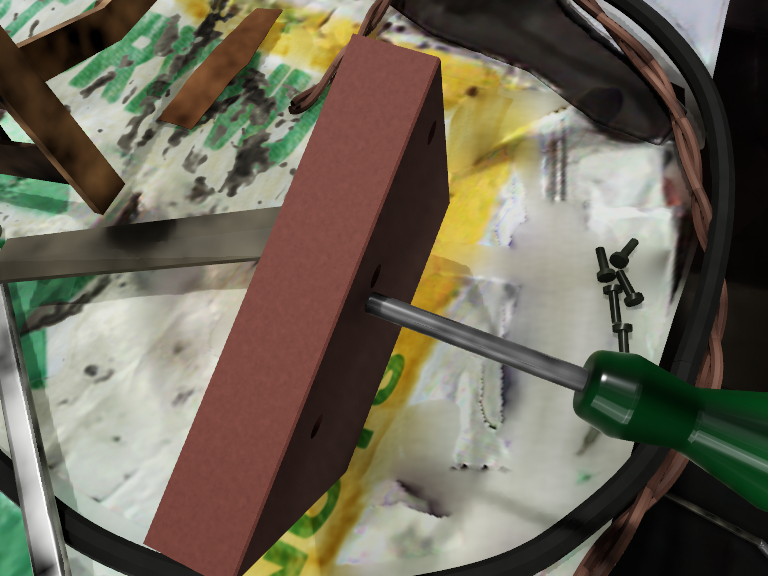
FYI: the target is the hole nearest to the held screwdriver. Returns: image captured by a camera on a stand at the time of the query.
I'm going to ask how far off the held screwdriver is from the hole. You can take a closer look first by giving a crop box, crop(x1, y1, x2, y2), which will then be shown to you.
crop(240, 190, 470, 420)
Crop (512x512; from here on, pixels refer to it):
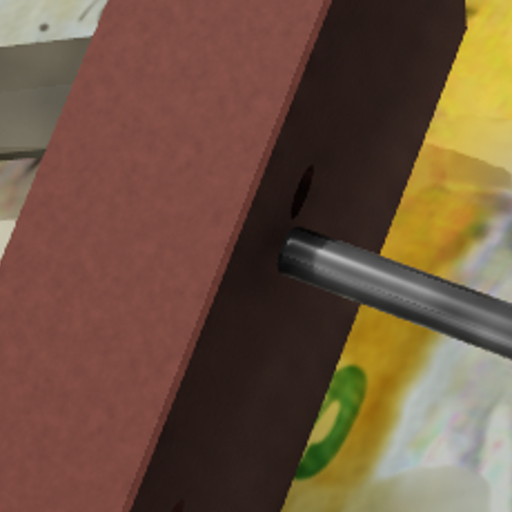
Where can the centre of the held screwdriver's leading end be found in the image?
(284, 247)
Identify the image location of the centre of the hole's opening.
(302, 191)
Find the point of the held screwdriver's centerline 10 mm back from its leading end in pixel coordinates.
(376, 281)
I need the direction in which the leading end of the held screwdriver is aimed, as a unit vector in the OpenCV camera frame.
[-0.92, -0.33, 0.19]
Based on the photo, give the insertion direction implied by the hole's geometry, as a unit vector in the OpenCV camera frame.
[-0.92, -0.34, 0.18]
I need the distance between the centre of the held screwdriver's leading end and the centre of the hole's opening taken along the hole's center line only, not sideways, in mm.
1.4
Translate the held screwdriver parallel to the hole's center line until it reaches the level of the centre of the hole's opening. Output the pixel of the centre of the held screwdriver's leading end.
(271, 242)
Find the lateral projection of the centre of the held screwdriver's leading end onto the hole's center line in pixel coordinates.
(314, 196)
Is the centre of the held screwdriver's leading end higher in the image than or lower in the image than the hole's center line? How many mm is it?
6.1 mm lower
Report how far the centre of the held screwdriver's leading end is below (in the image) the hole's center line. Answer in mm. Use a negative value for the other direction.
6.1
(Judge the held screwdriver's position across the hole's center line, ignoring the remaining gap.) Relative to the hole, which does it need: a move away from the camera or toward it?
away
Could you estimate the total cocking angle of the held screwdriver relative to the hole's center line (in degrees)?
1
